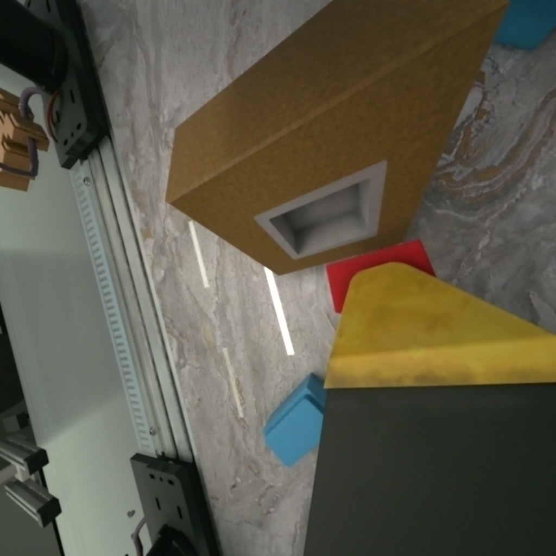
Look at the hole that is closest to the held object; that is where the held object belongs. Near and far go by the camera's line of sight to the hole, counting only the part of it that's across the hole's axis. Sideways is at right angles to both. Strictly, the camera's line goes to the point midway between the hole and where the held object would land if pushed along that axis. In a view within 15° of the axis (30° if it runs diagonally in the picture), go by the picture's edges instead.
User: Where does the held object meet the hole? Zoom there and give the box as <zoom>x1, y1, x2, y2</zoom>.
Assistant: <zoom>250, 110, 520, 380</zoom>
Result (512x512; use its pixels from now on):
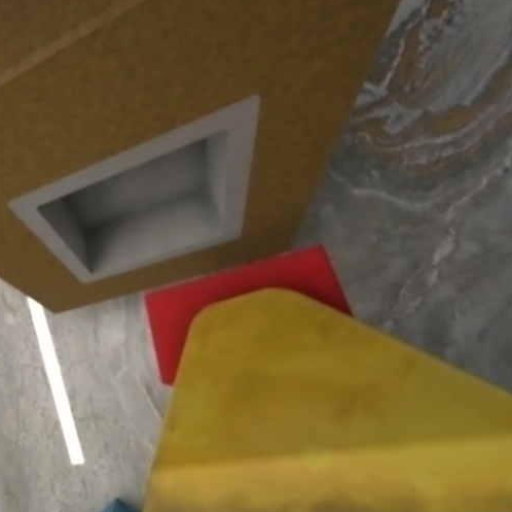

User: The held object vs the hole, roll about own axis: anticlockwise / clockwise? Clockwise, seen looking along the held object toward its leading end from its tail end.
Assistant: Anticlockwise

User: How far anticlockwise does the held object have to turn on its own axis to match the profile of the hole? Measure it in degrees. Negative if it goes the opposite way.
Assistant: -5

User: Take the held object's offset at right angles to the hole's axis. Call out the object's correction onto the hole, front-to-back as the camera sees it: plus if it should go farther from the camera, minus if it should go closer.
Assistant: -15.1 mm

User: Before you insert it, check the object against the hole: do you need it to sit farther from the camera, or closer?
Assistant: Closer

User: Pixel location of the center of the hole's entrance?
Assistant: [140, 222]

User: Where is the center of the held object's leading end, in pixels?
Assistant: [228, 296]

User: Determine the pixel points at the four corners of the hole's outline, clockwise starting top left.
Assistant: [34, 207], [228, 127], [223, 235], [91, 275]

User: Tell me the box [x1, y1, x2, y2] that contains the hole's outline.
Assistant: [34, 127, 228, 275]

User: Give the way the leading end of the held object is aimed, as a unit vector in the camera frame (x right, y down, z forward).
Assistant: [-0.09, -0.94, 0.34]

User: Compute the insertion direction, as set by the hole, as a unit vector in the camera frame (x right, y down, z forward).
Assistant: [-0.11, -0.93, 0.34]

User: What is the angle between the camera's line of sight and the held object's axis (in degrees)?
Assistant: 72°

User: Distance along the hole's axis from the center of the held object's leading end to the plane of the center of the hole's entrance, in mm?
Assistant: 17.2 mm

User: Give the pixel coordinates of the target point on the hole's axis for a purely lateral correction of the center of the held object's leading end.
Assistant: [156, 291]

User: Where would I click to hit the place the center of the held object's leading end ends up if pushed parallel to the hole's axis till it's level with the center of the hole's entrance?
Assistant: [208, 233]
